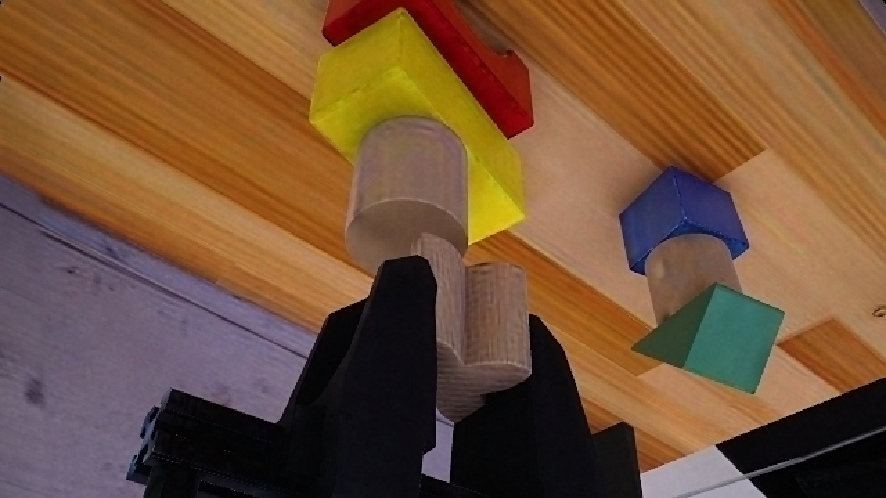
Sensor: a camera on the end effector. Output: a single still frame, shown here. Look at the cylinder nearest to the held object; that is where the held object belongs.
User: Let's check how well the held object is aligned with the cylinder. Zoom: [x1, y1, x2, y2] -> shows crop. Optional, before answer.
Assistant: [290, 90, 620, 420]
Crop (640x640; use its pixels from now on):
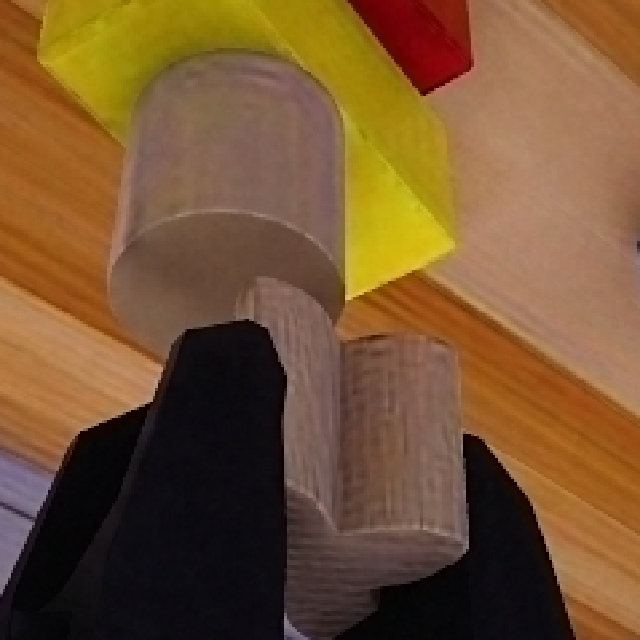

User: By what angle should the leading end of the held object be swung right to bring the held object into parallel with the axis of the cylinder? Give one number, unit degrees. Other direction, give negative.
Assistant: -1

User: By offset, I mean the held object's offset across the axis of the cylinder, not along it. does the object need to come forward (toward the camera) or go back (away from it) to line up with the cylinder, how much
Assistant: back, 4.5 mm

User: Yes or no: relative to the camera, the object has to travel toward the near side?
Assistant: No

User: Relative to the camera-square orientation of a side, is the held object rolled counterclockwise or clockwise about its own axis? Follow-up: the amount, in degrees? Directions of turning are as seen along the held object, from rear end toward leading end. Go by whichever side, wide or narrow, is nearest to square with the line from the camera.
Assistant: Clockwise, 24°

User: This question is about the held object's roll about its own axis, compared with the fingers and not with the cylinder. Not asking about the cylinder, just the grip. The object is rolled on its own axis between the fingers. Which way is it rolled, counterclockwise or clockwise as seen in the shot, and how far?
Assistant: Counterclockwise, 11°

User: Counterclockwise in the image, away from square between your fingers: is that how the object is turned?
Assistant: Yes
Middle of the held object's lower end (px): (310, 377)
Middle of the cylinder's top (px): (226, 297)
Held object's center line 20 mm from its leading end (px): (306, 532)
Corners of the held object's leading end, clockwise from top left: (252, 270), (469, 343), (360, 469), (161, 409)
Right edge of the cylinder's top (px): (347, 302)
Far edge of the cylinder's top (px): (225, 375)
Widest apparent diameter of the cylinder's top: 240 px
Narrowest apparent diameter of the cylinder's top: 163 px
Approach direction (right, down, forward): [0.02, -0.74, 0.68]
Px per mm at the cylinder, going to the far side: 5.7
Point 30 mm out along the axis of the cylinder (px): (212, 506)
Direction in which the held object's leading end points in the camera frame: [0.03, -0.74, 0.67]
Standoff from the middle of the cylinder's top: 15.7 mm
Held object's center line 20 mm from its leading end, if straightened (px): (308, 531)
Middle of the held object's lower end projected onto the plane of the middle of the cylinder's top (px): (311, 274)
